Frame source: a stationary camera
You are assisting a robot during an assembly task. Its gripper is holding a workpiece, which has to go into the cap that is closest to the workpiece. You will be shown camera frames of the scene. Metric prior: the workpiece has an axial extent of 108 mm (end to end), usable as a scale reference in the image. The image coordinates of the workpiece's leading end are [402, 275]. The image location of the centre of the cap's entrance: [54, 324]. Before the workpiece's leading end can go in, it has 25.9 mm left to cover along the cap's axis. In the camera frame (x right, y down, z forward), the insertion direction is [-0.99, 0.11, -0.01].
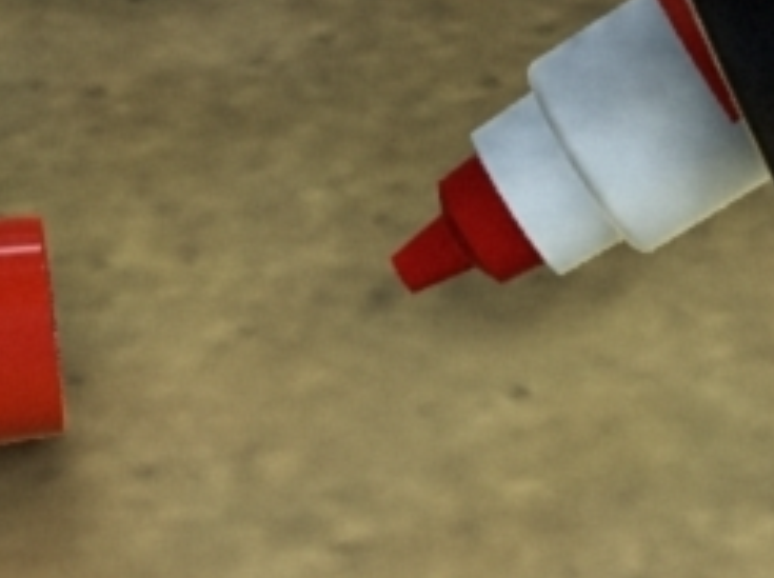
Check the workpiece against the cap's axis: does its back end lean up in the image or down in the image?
up
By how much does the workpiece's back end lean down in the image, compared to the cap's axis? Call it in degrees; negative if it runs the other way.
-26
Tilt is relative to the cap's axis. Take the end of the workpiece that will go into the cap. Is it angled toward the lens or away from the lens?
Away from the lens
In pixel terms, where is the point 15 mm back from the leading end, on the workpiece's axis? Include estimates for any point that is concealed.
[574, 167]
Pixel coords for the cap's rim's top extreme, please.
[44, 234]
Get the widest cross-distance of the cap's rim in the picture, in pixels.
178
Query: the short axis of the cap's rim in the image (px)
2
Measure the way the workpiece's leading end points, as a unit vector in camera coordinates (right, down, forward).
[-0.83, 0.52, 0.18]
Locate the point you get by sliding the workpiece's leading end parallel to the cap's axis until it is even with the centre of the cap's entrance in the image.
[53, 314]
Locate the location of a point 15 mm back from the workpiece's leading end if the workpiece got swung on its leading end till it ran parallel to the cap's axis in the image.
[604, 253]
